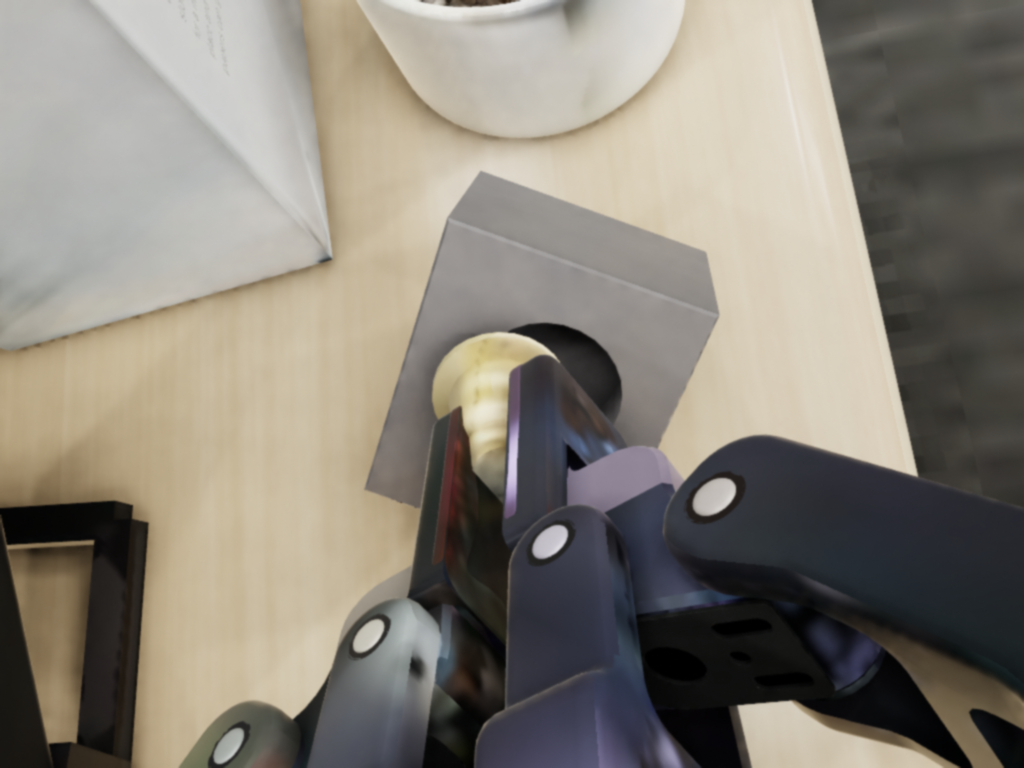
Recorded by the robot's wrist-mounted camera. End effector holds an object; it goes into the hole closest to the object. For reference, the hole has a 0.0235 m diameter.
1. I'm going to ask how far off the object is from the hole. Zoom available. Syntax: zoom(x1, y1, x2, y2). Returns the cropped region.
zoom(310, 160, 690, 540)
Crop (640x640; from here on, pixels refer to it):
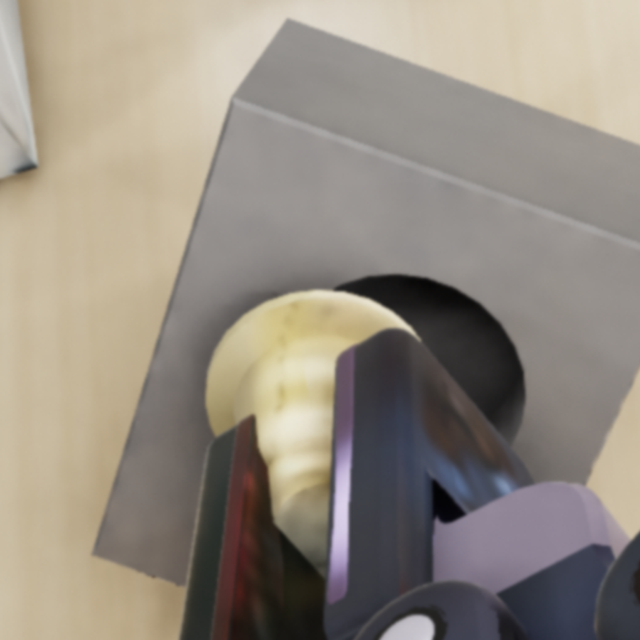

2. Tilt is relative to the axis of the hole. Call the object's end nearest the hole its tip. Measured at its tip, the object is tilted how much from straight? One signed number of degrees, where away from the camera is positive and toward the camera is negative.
-4.3°

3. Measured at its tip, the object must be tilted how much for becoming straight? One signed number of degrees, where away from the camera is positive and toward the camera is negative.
+4.3°

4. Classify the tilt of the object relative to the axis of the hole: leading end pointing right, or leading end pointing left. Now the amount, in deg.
8.5° left

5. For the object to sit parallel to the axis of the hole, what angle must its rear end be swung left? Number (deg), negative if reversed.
8.5

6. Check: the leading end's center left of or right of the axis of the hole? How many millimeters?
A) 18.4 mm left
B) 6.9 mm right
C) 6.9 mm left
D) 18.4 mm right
C

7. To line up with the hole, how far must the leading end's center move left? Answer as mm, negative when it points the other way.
-6.9
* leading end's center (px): (321, 391)
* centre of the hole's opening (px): (398, 392)
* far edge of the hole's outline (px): (369, 499)
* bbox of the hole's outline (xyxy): [273, 274, 525, 503]
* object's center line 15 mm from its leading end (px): (320, 485)
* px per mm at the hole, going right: 10.7
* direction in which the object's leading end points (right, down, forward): [-0.01, -0.51, 0.86]
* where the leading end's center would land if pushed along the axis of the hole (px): (325, 376)
